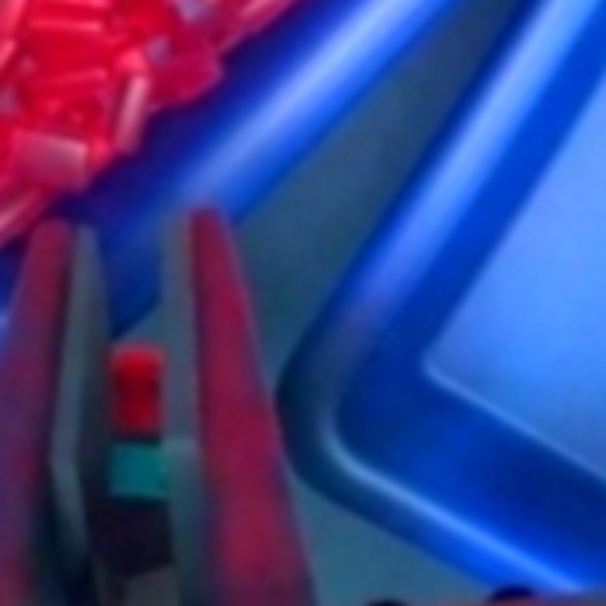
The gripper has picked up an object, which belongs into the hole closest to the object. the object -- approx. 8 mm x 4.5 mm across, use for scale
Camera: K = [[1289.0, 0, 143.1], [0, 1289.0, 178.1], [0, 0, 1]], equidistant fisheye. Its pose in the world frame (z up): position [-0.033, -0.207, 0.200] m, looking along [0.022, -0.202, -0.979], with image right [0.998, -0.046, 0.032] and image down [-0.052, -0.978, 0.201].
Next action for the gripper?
Tilt the object's back end 16° away from the viewer, pivoting on its leading end. Turn it 3° clockwise, as seen from its back end. Then slide it straight in.
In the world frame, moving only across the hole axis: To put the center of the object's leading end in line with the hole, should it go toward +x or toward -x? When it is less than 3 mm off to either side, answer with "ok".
ok
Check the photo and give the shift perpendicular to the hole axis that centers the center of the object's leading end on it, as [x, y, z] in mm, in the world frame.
[-0.4, 0.0, 0.2]
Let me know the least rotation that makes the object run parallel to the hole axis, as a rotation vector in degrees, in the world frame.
[-16, 3, 0]
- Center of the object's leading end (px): (140, 417)
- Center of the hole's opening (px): (129, 469)
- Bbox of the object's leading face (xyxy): [107, 401, 172, 433]
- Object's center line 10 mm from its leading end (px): (148, 368)
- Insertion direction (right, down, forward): [-0.11, 0.88, 0.47]
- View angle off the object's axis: 35°
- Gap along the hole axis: 8.5 mm
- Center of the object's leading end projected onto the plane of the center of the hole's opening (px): (132, 469)
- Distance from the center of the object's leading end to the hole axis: 0.5 mm
